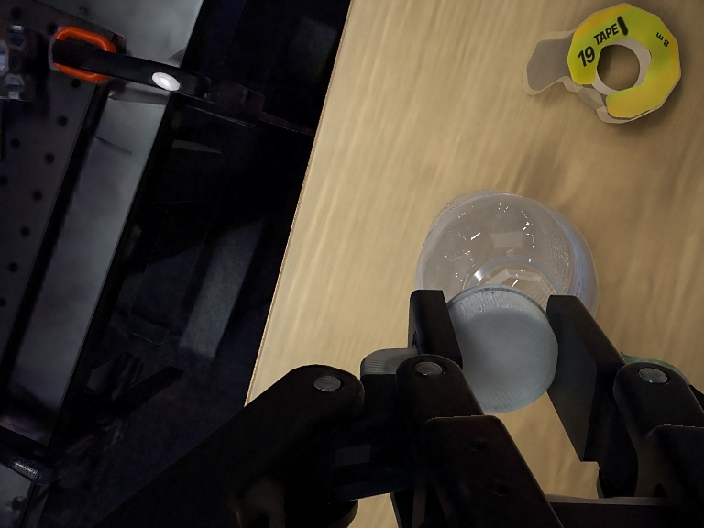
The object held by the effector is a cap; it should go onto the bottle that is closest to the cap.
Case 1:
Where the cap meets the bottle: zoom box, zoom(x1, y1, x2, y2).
zoom(340, 200, 570, 430)
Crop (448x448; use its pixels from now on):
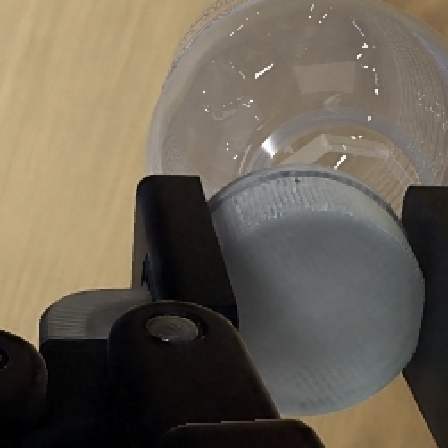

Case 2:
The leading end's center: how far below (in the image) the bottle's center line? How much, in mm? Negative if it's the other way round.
-0.1

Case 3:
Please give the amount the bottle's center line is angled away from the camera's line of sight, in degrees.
12°

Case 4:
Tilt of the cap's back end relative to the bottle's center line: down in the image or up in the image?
Down

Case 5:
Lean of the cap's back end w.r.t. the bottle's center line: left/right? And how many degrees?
Right, 6°

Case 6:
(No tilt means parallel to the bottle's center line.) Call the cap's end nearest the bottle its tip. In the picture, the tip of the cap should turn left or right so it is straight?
right

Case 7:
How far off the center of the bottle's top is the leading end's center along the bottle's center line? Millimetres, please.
Unclear from nearly end-on: roughly 31 to 53 mm. A look from the side would help.

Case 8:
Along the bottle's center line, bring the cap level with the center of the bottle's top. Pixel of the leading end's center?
(277, 215)

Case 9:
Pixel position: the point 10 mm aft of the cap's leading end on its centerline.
(306, 308)

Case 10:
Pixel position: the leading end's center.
(291, 270)

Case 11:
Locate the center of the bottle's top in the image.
(345, 217)
